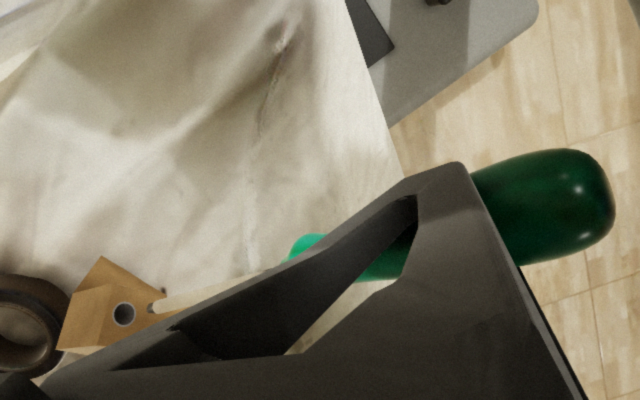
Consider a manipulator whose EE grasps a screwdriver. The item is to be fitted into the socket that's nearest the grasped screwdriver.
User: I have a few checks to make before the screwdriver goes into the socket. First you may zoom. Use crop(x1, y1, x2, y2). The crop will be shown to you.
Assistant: crop(90, 240, 240, 390)
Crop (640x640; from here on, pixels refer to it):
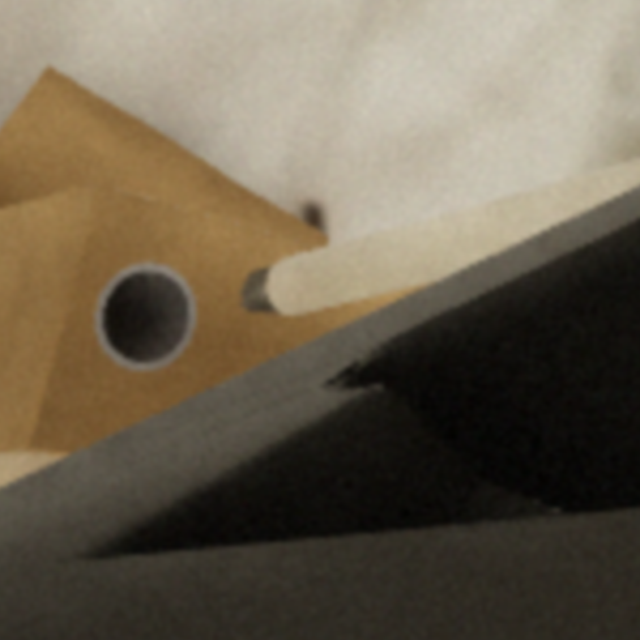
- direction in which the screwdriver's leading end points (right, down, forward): [-0.76, 0.28, 0.59]
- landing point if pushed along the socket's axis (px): (111, 321)
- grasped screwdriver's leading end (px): (246, 298)
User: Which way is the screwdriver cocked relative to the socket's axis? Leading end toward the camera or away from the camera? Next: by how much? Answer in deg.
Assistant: 0 degrees
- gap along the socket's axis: 22.7 mm
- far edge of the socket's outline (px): (189, 308)
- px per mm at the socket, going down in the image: 10.9
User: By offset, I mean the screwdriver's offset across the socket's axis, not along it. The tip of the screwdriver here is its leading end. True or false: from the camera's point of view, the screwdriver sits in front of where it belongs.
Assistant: True
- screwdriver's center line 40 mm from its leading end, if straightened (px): (545, 246)
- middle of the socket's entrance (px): (146, 316)
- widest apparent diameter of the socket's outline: 93 px
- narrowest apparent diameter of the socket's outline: 84 px
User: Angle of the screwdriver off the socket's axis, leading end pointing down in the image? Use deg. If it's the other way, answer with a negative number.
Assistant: 3
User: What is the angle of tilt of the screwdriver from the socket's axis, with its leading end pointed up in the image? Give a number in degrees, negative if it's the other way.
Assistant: -3
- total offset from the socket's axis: 3.4 mm
